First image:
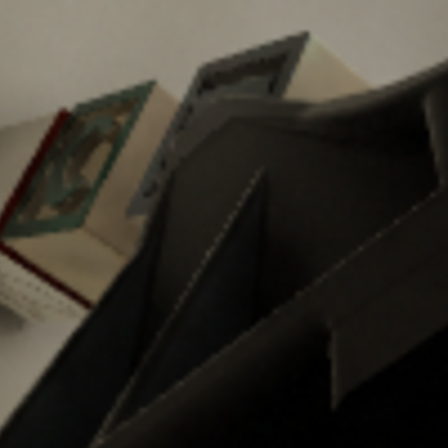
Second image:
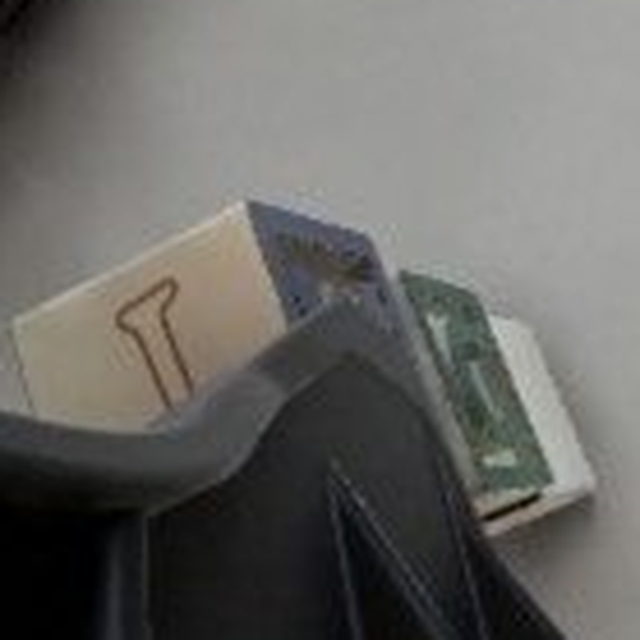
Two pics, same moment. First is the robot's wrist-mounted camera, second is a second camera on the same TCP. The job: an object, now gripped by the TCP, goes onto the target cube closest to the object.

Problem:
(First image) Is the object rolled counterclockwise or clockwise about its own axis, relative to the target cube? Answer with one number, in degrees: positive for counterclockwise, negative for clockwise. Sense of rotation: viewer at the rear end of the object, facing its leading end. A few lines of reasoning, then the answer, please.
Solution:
Across its leading end, its midline runs from (193, 268) to (262, 114)
Matched to the target cube, that would run from (194, 269) to (261, 114)
So it's rolled about 1° clockwise
So: -1
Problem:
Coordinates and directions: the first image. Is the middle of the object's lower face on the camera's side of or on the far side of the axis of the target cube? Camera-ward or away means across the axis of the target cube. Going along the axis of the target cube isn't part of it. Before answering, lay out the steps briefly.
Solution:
The first image: leading end at (229, 187), target cube at (183, 197)
The second image: leading end at (302, 406), target cube at (333, 426)
Let g be the gap along the axis, d the offset away from the first image's camera, and s the offset downward in the first image
s ≈ -0.3 mm
In the first image it looks 7.9 mm out along the axis: 0.56 g + 0.83 d = 7.9
In the second image it looks 3.6 mm out along the axis: 0.41 g - 0.42 d - 0.81 s = 3.6
Solving: g = 10.6 mm, d = 2.4 mm
So: far side
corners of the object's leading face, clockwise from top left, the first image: (199, 64), (322, 162), (261, 317), (121, 217)
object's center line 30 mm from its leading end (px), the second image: (157, 400)
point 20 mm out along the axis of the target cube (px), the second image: (256, 424)
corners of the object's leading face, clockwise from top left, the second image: (159, 340), (371, 235), (464, 477), (234, 569)
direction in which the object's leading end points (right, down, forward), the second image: [0.52, 0.26, 0.81]
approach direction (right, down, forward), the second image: [0.49, 0.28, 0.83]
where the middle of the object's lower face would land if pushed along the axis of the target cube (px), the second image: (340, 408)
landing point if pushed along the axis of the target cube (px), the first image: (194, 193)
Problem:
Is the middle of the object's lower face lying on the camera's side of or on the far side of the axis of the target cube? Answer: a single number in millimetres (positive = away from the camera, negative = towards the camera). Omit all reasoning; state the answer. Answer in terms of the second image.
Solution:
-0.8
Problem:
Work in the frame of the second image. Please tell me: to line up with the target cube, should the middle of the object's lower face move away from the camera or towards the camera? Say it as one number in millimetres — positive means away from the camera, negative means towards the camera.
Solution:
0.8
